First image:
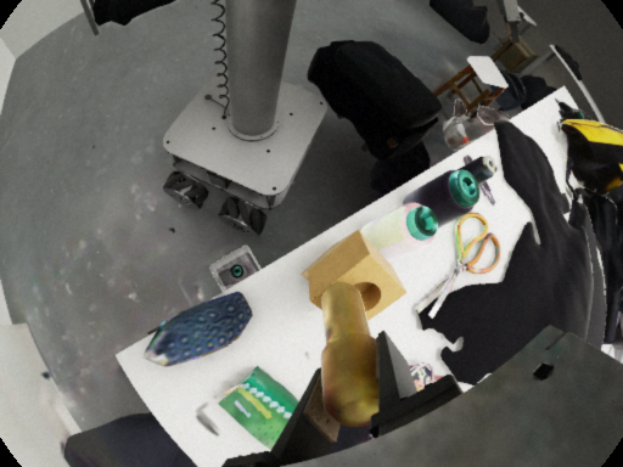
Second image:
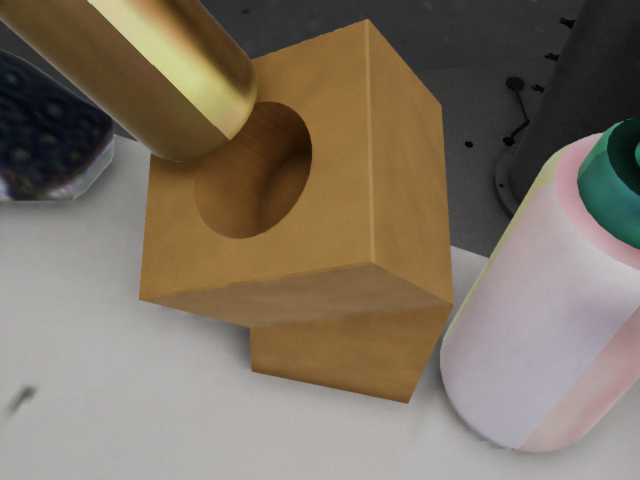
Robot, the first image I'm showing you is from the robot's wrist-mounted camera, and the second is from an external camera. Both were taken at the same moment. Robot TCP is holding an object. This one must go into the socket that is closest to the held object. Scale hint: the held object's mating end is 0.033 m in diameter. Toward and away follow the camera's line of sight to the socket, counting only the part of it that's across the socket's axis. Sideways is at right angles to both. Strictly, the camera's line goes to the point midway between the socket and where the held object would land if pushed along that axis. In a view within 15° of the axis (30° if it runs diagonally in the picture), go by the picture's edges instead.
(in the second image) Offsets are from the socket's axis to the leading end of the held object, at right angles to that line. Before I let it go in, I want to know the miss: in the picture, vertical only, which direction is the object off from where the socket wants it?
Up
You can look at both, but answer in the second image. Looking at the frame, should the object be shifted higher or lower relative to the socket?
Lower
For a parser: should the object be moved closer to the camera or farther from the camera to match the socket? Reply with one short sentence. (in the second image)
It should be moved closer to the camera.
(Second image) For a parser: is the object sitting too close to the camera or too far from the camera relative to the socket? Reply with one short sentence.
It is too far from the camera.
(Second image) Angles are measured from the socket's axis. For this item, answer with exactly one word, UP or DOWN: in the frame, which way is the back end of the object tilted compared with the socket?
UP
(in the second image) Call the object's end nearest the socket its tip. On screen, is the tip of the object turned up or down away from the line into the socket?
down
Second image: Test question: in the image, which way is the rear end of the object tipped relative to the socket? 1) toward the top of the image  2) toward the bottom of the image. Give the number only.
1
